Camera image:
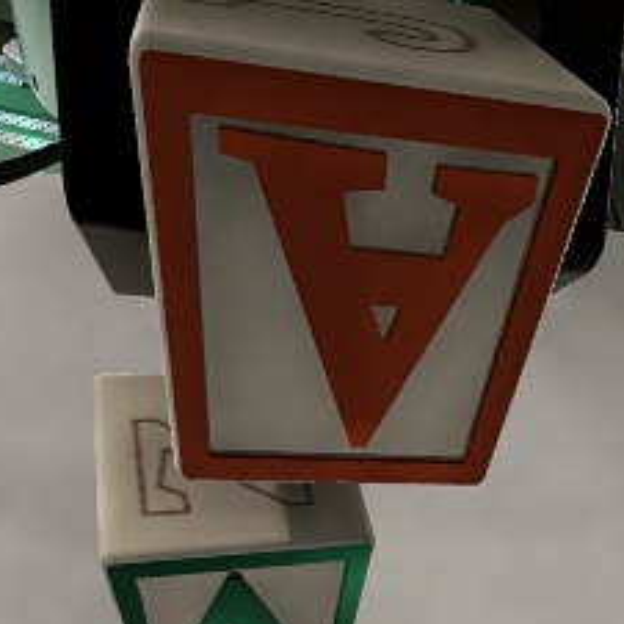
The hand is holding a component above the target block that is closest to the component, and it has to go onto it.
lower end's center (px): x=321, y=400
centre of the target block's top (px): x=228, y=451
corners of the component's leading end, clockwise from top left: x=182, y=323, x=425, y=339, x=486, y=491, x=175, y=486
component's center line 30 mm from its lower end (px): x=357, y=20
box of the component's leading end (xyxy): [175, 323, 486, 491]
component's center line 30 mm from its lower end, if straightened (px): x=361, y=36
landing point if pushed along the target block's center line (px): x=315, y=456
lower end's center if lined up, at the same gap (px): x=225, y=393
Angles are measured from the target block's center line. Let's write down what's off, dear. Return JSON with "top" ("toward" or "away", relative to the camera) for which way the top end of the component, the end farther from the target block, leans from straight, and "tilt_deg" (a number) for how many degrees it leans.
{"top": "away", "tilt_deg": 7}
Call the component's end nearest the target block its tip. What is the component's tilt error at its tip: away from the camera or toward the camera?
The tip is off by 7° toward the camera.
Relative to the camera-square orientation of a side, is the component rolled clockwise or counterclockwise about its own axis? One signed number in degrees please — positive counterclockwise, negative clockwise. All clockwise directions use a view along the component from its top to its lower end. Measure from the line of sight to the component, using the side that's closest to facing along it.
9
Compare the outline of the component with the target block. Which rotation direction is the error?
Clockwise
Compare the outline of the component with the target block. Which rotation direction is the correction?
Counterclockwise
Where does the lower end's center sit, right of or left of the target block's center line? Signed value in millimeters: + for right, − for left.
10.3
